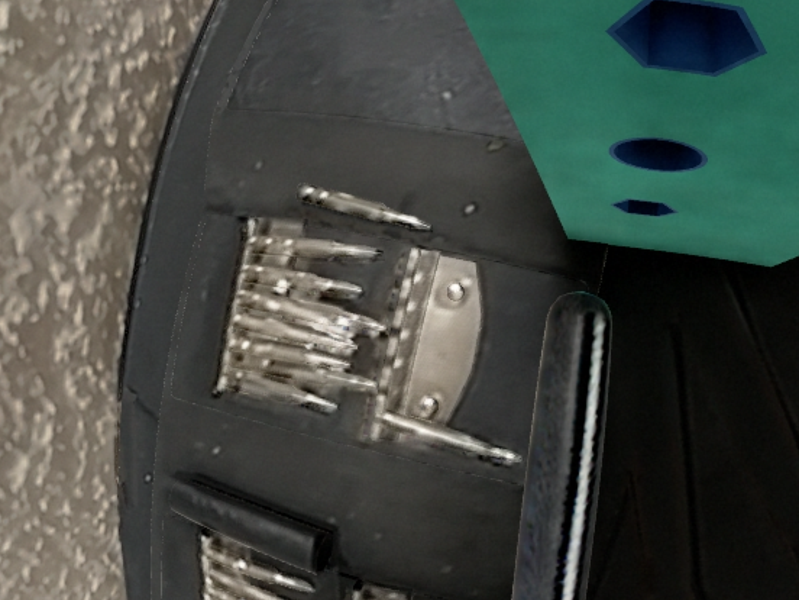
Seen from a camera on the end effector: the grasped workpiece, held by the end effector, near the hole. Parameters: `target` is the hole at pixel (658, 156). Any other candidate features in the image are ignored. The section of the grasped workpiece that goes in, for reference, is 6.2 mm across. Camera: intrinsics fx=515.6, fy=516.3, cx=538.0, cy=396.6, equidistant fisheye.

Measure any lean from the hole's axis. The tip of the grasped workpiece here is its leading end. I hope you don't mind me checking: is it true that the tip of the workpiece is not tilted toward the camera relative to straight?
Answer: Yes
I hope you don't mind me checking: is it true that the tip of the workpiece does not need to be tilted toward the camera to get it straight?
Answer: No
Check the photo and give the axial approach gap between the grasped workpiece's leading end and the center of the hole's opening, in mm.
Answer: 15.8
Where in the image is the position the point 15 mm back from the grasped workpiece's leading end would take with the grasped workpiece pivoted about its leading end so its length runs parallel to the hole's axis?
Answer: [563, 468]
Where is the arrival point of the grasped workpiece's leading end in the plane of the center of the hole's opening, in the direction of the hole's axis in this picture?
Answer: [599, 114]
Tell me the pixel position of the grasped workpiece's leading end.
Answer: [582, 291]
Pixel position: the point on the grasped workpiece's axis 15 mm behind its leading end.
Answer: [563, 472]
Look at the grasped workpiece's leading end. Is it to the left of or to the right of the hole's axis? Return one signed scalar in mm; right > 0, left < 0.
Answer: -5.8
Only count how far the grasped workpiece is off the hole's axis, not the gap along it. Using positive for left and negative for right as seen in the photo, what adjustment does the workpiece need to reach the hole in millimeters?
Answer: -5.8 mm
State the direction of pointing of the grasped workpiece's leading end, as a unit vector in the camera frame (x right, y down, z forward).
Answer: [0.10, -0.99, -0.04]
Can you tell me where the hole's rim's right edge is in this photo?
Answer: [702, 161]
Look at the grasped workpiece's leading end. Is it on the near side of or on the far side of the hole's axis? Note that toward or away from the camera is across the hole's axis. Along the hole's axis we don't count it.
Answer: Near side
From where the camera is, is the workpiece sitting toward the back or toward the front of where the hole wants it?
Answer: front
